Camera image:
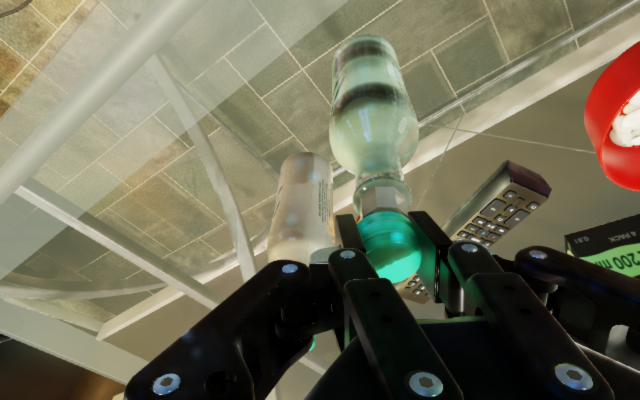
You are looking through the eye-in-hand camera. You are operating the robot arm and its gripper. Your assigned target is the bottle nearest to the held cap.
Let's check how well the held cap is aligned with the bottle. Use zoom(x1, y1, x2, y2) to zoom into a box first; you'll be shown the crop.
zoom(340, 190, 440, 290)
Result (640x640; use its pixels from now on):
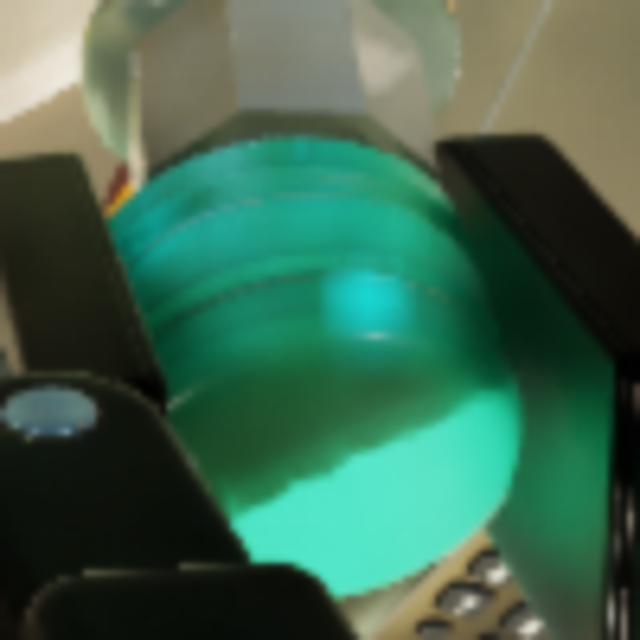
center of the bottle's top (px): [288, 218]
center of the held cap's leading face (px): [268, 281]
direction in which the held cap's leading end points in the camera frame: [-0.06, -0.65, 0.76]
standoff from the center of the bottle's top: 5 mm
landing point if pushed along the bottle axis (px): [261, 224]
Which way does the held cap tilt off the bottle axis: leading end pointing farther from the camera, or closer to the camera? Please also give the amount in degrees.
0°
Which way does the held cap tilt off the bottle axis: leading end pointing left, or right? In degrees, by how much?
left, 5°
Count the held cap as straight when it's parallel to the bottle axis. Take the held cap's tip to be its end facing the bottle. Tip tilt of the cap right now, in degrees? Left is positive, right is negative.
+5°
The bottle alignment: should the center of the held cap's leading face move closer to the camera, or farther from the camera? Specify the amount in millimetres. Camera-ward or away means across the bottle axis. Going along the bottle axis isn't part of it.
0 mm
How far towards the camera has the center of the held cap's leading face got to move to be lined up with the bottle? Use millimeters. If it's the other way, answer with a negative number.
0
